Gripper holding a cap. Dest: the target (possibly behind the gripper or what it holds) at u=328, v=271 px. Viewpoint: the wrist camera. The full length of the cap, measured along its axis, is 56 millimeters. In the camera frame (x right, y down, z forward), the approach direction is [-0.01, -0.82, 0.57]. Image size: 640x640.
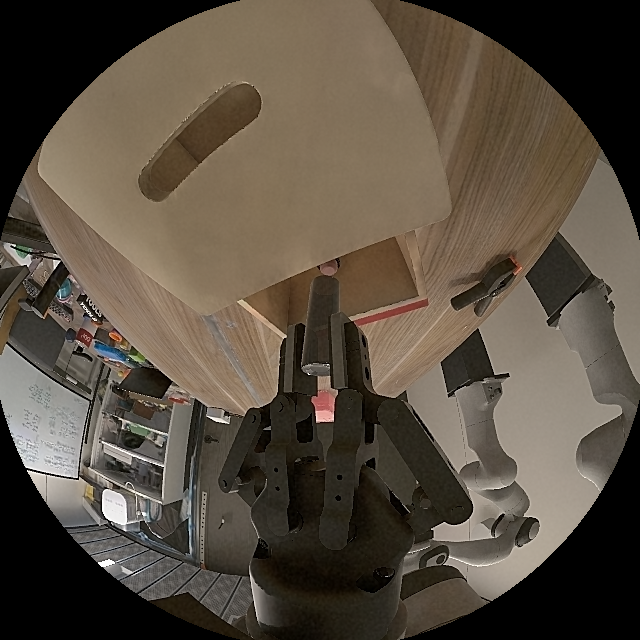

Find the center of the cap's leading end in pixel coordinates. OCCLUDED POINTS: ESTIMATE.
(325, 285)

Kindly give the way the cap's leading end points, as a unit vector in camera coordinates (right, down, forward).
[0.07, -0.82, 0.57]

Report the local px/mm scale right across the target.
1.5

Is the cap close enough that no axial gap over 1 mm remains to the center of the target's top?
no

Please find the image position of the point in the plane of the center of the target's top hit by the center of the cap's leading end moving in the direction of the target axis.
(325, 275)

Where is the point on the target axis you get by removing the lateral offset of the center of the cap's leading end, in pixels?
(329, 282)

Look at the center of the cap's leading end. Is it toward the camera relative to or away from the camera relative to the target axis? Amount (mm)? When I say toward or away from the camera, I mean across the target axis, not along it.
away, 3.1 mm

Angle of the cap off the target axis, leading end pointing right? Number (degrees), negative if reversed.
+4

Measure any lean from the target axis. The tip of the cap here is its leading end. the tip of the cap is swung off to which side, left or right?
right

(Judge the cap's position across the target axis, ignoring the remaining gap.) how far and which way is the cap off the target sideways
2.5 mm left

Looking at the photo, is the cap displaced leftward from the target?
Yes
